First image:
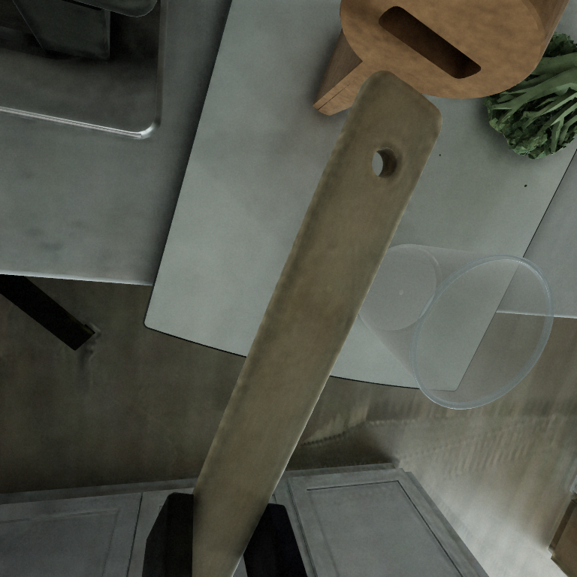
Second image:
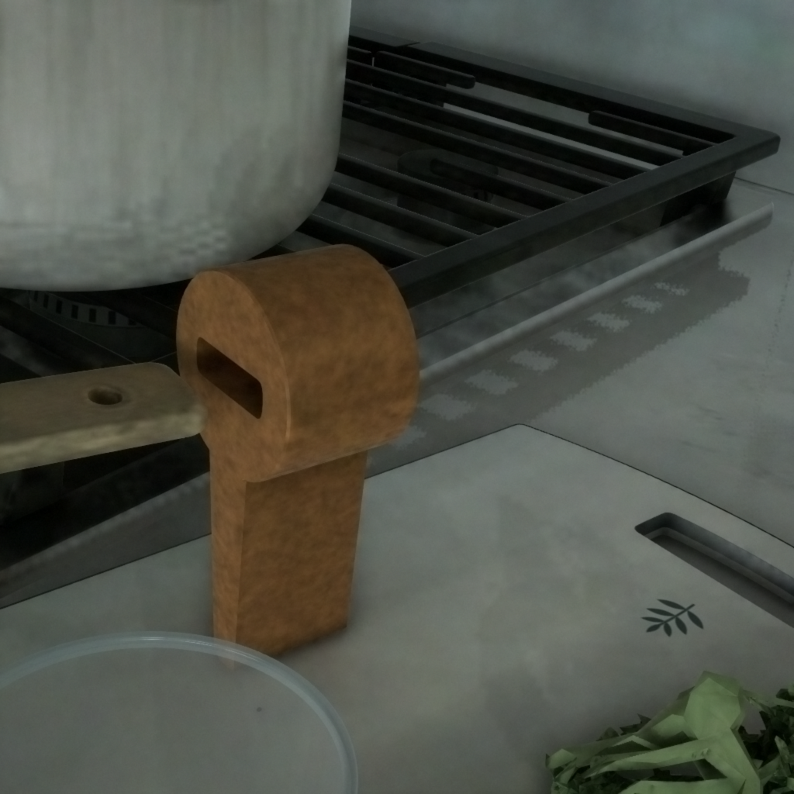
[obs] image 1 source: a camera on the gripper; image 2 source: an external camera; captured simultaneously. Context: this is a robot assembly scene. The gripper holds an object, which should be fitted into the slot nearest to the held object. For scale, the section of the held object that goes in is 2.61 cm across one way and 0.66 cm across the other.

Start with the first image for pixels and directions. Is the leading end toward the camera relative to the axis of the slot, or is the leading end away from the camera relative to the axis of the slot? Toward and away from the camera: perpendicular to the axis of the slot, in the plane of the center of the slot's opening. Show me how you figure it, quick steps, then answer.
The first image: leading end at (410, 90), slot at (430, 46)
The second image: leading end at (190, 394), slot at (228, 377)
Let g be the gap along the axis, d the offset away from the first image's camera, and s the offset to the right in the first image
s ≈ -0.1 mm
In the first image it looks 9.8 mm out along the axis: 0.87 g + 0.49 d = 9.8
In the second image it looks 1.8 mm across the axis (down is positive): 1.0 d + 0.08 s = 1.8
Solving: g = 10.2 mm, d = 1.8 mm
Final answer: Away
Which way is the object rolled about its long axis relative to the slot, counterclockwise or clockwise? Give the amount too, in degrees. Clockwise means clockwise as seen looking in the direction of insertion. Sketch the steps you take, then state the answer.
Across its leading end, its midline runs from (379, 66) to (438, 112)
Matched to the slot, that would run from (377, 67) to (440, 111)
So it's rolled about 3° clockwise
Final answer: 3° clockwise
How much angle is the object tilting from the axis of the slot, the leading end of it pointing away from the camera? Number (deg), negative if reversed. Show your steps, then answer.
If it were straight, the object would be seen about 66° from end-on
It's seen about 62° from end-on
Its back end leans 66 - 62 = 4° toward the camera, so its leading end points away from the camera
Final answer: 4
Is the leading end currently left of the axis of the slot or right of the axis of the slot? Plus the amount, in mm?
0.1 mm left
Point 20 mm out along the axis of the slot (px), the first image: (395, 125)
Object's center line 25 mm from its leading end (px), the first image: (370, 180)
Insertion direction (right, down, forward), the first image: [0.37, -0.91, -0.18]
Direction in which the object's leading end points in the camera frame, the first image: [0.39, -0.91, -0.12]
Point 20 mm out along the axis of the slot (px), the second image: (148, 396)
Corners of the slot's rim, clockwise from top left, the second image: (196, 333), (263, 384), (261, 422), (196, 370)
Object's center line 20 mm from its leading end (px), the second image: (105, 409)
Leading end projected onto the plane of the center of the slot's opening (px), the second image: (229, 384)
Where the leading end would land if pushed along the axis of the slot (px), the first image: (427, 50)
